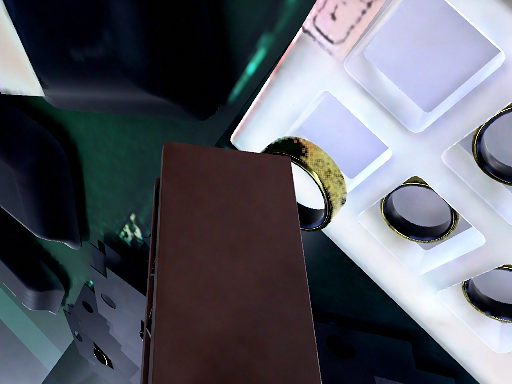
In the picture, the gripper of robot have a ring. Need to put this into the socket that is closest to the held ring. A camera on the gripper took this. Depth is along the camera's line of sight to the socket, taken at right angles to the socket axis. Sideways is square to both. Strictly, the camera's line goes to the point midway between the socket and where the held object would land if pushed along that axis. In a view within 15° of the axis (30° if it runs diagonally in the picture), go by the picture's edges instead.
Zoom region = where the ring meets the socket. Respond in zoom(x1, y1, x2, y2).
zoom(232, 10, 512, 290)
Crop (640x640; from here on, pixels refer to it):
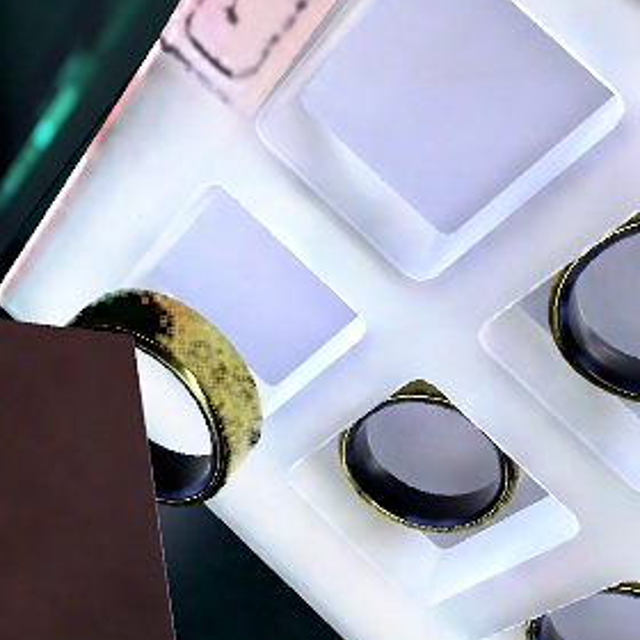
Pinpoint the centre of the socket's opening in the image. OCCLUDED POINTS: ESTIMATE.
x=227, y=316
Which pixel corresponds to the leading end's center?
x=166, y=381
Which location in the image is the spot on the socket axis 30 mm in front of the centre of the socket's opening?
x=117, y=430
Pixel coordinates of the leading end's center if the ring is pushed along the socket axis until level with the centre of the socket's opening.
x=269, y=274
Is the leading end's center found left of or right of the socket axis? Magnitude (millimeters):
right, 0.3 mm
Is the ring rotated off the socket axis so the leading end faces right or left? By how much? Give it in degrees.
right, 1 deg
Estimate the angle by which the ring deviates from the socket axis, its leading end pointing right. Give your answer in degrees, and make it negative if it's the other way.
+1
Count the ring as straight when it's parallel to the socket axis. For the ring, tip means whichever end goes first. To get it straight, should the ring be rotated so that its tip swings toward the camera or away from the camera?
Away from the camera
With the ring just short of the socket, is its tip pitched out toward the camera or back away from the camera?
Out toward the camera
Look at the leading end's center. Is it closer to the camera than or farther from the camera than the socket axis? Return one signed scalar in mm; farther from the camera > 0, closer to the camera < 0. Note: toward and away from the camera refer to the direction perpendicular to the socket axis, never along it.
-9.2
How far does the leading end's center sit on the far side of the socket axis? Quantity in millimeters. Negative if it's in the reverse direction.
-9.2
